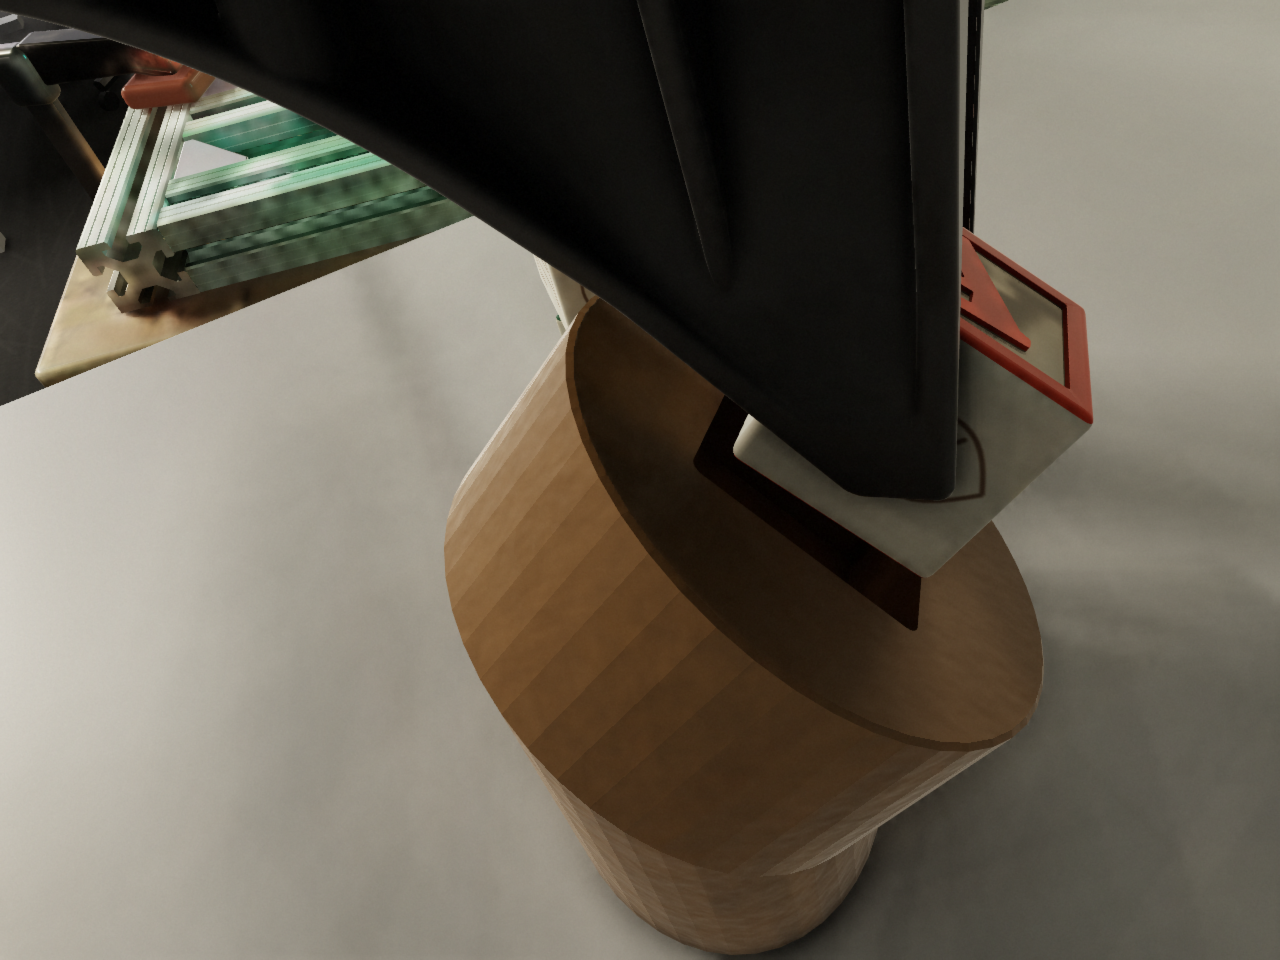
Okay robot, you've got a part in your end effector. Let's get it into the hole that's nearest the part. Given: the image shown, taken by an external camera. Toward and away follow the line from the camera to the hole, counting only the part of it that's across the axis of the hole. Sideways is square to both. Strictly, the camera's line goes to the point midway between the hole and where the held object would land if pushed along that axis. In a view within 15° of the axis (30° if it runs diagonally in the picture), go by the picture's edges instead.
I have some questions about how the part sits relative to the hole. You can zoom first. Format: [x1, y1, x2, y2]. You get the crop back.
[610, 80, 1260, 730]
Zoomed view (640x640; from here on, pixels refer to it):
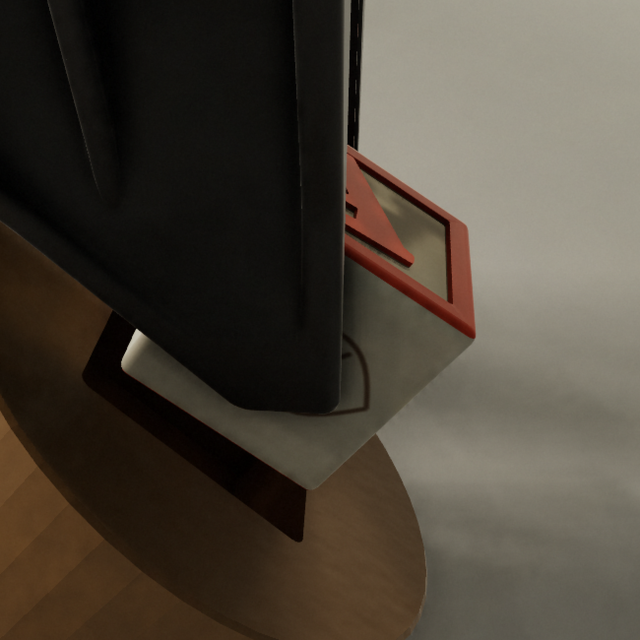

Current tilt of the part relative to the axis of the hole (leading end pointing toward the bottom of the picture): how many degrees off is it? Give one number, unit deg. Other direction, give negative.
+3

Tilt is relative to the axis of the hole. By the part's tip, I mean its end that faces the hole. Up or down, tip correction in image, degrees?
Up 3°

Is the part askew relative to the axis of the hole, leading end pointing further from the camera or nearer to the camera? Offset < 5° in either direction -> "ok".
Further

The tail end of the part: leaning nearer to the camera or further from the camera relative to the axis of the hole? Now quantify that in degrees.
Nearer, 6°
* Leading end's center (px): [231, 372]
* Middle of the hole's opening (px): [209, 395]
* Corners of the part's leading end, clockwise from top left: [162, 263], [328, 373], [312, 499], [114, 371]
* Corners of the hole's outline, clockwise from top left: [131, 268], [312, 407], [303, 548], [79, 380]
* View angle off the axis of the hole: 63°
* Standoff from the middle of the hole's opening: 4.8 mm
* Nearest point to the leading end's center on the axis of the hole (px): [231, 373]
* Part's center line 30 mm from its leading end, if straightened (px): [390, 214]
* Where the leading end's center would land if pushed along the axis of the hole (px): [209, 394]
